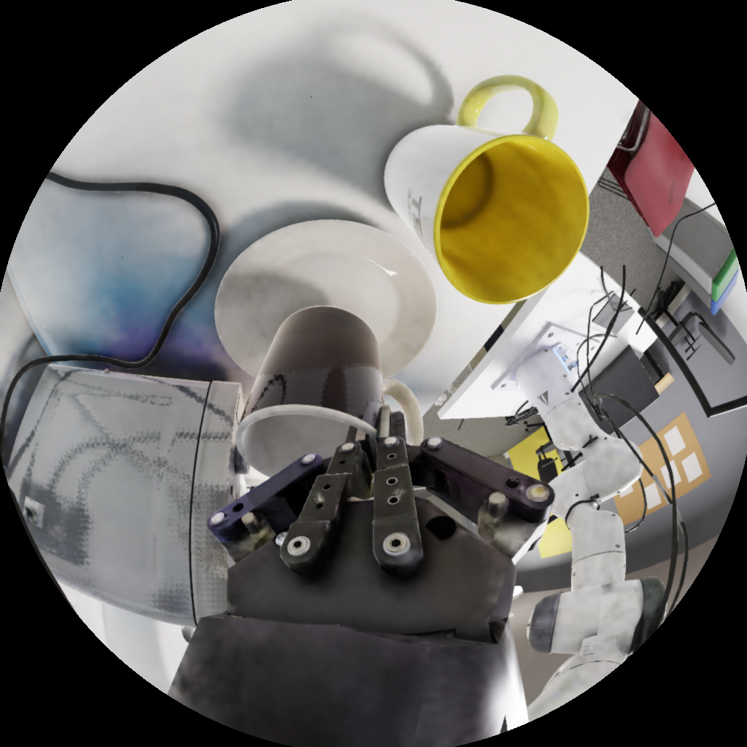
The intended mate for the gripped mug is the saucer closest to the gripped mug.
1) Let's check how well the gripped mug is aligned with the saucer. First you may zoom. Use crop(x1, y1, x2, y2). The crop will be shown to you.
crop(160, 110, 530, 480)
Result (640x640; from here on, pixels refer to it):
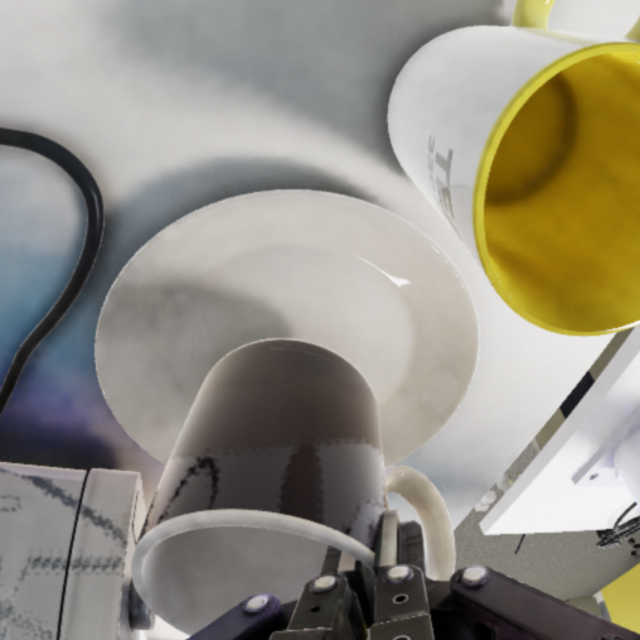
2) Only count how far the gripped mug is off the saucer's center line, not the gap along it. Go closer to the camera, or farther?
Closer.
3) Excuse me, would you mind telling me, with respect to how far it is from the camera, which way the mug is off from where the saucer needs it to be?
Too far from the camera
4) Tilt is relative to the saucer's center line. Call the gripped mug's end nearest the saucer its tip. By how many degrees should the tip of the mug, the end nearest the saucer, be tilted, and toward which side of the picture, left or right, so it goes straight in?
7.9° to the left
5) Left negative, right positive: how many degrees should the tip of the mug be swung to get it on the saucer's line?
-7.9°
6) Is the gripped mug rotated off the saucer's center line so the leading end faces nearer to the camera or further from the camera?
further
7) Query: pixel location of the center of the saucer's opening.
(289, 382)
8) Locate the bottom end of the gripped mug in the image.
(287, 416)
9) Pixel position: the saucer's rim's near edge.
(285, 196)
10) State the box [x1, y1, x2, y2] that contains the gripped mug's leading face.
[201, 337, 377, 479]
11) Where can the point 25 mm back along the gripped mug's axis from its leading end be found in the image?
(282, 450)
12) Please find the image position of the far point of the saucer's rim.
(295, 491)
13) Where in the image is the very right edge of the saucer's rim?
(470, 376)
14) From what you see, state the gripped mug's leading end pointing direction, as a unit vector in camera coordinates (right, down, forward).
[-0.03, -0.66, 0.75]
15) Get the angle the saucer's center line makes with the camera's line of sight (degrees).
42.2
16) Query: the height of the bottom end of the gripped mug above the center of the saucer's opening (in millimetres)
11.9
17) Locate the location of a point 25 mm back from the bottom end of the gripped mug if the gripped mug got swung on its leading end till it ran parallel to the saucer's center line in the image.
(290, 457)
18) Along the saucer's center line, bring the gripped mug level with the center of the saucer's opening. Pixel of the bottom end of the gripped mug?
(287, 398)
